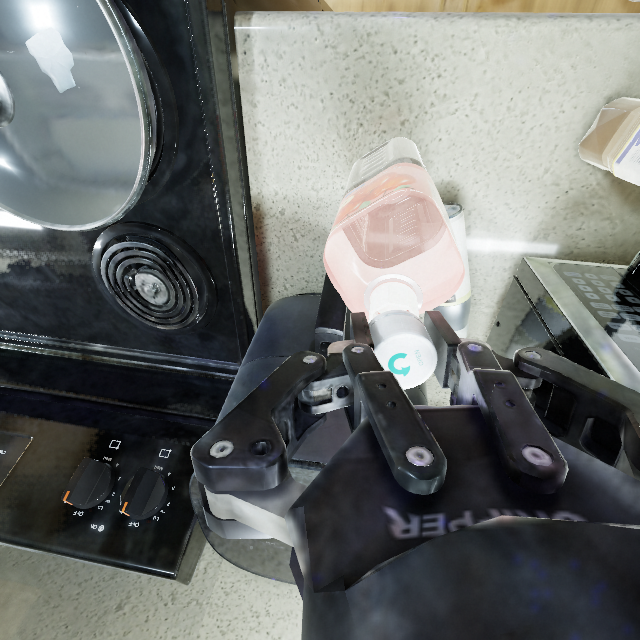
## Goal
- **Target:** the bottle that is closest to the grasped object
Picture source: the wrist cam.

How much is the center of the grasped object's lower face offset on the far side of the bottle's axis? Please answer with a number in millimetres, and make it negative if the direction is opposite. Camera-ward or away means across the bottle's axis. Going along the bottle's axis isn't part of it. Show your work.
Leading end at (394, 337), bottle at (392, 323)
Gap along the axis ≈ 7.0 mm
Pushed straight on, it lands at (394, 328)
Its miss has a component of 5.5 px away from the camera
Scale that way ≈ 1.54 px/mm
Offset = 5.5 / 1.54 = 3.6 mm
Final answer: 3.6
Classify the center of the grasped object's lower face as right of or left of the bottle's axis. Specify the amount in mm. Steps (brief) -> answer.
Leading end at (394, 337), bottle at (392, 323)
Gap along the axis ≈ 7.0 mm
Pushed straight on, it lands at (394, 328)
Its miss has a component of 1.3 px right
Scale that way ≈ 1.97 px/mm
Offset = 1.3 / 1.97 = 0.7 mm
Final answer: Right, 0.7 mm
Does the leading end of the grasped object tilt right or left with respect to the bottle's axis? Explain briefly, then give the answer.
Leading end at (394, 337)
20 mm back along its center line: (402, 359)
If it were straight, that would be at (395, 364)
The difference has a component of 7.4 px right
At about 2.26 px/mm, that's 7.4 / 2.26 = 3.3 mm
Its tail end leans asin(3.3 / 20) = 9° that way, so its leading end points left
Final answer: Left
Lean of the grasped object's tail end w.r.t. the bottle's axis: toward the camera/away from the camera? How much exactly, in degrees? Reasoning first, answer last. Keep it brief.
Leading end at (394, 337)
20 mm back along its center line: (402, 359)
If it were straight, that would be at (395, 364)
The difference has a component of 5.1 px toward the camera
At about 1.62 px/mm, that's 5.1 / 1.62 = 3.1 mm
Its tail end leans asin(3.1 / 20) = 9° that way, so its leading end points away from the camera
Final answer: Toward, 9°
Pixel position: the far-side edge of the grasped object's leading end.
(395, 363)
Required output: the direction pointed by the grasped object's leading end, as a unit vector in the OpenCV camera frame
[0.02, -0.44, 0.90]
